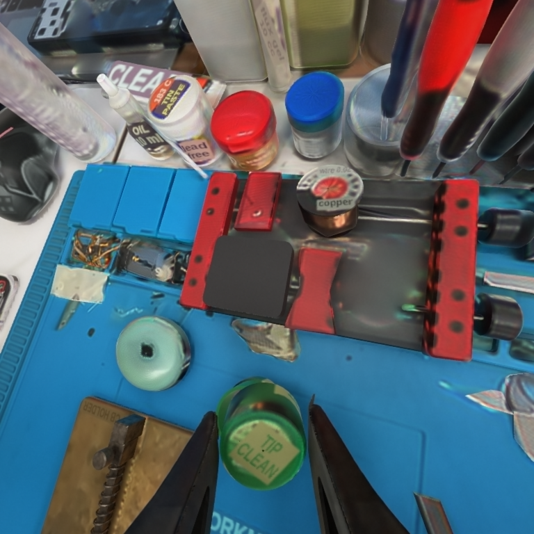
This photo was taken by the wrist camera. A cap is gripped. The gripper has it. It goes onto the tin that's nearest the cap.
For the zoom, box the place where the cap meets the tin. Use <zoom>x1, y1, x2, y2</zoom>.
<zoom>180, 320, 350, 490</zoom>
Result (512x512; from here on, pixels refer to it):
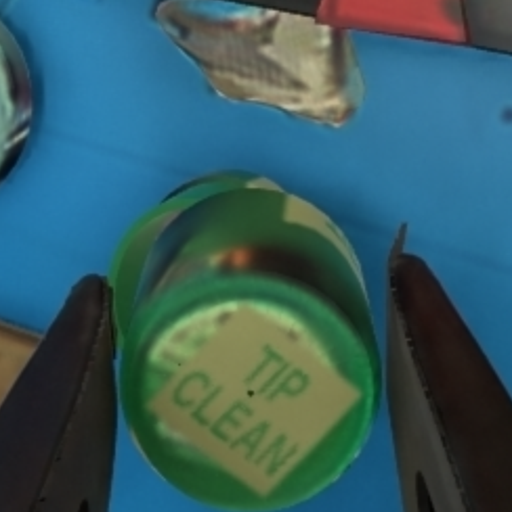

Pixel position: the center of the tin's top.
(190, 297)

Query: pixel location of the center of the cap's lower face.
(251, 300)

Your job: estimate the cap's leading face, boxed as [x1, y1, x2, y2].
[139, 188, 364, 411]

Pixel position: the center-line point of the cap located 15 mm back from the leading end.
(250, 380)

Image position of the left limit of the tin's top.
(105, 290)

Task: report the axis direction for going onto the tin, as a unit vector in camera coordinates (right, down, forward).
[0.24, 0.24, 0.94]

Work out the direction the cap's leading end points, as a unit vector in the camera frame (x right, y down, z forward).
[-0.01, -0.01, 1.00]

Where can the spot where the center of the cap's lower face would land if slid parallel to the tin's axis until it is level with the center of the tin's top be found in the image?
(264, 284)

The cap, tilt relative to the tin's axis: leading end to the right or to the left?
left

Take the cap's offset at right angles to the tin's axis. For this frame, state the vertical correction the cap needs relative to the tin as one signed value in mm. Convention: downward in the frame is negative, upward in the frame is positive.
-2.4 mm

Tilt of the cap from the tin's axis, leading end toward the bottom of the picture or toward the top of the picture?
up

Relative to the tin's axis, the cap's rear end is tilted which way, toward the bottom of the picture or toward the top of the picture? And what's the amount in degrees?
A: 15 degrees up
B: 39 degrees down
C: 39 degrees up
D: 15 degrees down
D

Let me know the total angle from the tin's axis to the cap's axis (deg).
21 degrees
